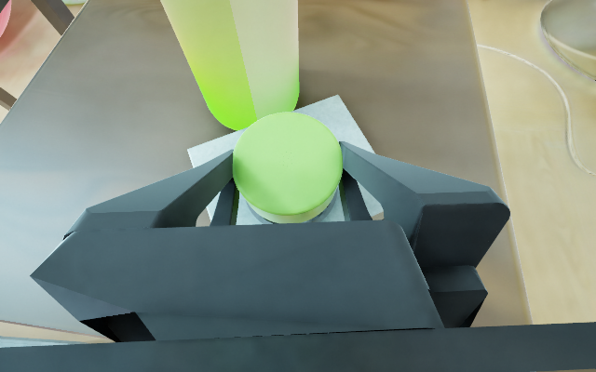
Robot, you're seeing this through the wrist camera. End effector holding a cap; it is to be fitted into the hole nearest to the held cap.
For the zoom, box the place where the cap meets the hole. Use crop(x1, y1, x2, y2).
crop(180, 70, 390, 280)
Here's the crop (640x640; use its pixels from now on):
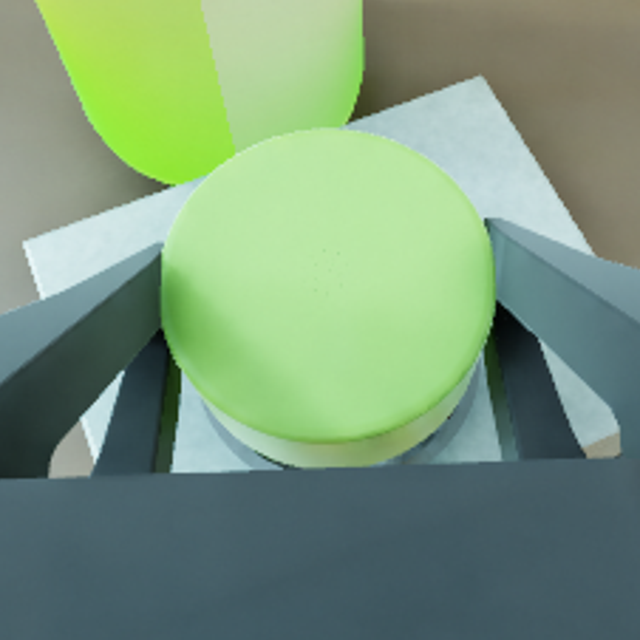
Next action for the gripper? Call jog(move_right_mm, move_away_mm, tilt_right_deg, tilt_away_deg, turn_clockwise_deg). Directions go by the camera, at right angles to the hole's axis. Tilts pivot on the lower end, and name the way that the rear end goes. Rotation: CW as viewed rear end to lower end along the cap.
jog(0.5, 4.6, 1, 5, 0)
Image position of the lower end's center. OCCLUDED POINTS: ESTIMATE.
(333, 326)
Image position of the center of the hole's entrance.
(338, 353)
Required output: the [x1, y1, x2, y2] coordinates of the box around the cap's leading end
[187, 197, 478, 470]
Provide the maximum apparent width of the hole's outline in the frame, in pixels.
257
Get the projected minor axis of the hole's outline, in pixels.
236
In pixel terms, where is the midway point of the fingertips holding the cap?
(328, 266)
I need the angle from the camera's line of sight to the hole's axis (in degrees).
23
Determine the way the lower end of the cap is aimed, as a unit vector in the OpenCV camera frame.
[0.01, 0.31, 0.95]
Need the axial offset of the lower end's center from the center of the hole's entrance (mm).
22.4
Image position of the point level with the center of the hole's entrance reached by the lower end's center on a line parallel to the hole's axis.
(337, 376)
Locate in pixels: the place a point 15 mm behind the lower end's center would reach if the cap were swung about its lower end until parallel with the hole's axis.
(329, 284)
